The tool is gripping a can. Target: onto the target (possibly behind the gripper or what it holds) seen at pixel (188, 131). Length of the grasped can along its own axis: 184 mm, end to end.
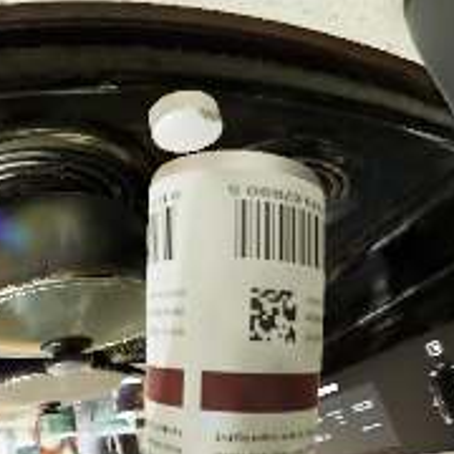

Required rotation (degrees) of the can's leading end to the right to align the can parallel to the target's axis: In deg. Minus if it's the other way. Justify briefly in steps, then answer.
Leading end at (236, 178)
50 mm back along its center line: (234, 336)
If it were straight, that would be at (275, 327)
The difference has a component of 42.6 px to the left
At about 3.45 px/mm, that's 42.6 / 3.45 = 12.3 mm
Its back end leans asin(12.3 / 50) = 14° that way, so its leading end points to the right
Answer: -14
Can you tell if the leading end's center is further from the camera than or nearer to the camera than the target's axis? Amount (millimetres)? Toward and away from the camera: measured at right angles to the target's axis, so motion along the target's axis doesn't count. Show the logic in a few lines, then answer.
Leading end at (236, 178), target at (188, 131)
Gap along the axis ≈ 34.8 mm
Pushed straight on, it lands at (212, 101)
Its miss has a component of 24.1 px nearer to the camera
Scale that way ≈ 1.78 px/mm
Offset = 24.1 / 1.78 = 13.5 mm
Answer: nearer, 13.5 mm
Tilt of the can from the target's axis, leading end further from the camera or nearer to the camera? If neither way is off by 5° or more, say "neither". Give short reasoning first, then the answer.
If it were straight, the can would be seen about 56° from end-on
It's seen about 72° from end-on
Its back end leans 72 - 56 = 16° further from the camera, so its leading end points nearer to the camera
Answer: nearer
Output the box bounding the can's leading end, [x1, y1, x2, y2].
[154, 148, 319, 199]
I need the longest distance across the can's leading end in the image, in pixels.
164 px
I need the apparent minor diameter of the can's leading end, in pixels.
51 px
